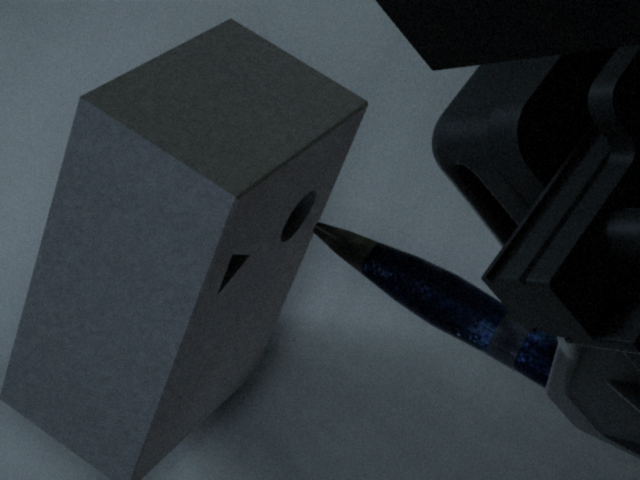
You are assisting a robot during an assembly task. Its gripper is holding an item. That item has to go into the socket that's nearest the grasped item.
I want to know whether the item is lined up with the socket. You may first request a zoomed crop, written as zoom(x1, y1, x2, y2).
zoom(220, 160, 410, 350)
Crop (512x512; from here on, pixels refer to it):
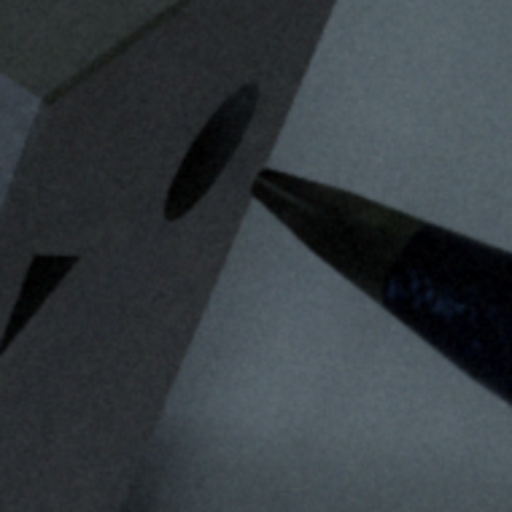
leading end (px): (260, 181)
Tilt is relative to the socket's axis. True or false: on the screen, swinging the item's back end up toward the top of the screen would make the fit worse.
True
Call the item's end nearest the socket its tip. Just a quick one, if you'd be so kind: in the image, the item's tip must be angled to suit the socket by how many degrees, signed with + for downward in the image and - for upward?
-3°
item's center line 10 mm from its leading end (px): (364, 241)
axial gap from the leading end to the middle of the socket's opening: 4.5 mm
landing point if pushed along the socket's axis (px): (213, 151)
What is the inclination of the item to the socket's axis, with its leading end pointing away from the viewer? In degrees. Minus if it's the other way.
8
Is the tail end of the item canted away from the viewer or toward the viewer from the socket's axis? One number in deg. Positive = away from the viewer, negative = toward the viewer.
-8
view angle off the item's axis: 69 deg
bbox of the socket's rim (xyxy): [164, 82, 258, 221]
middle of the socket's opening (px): (211, 151)
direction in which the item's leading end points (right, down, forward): [-0.81, -0.47, 0.35]
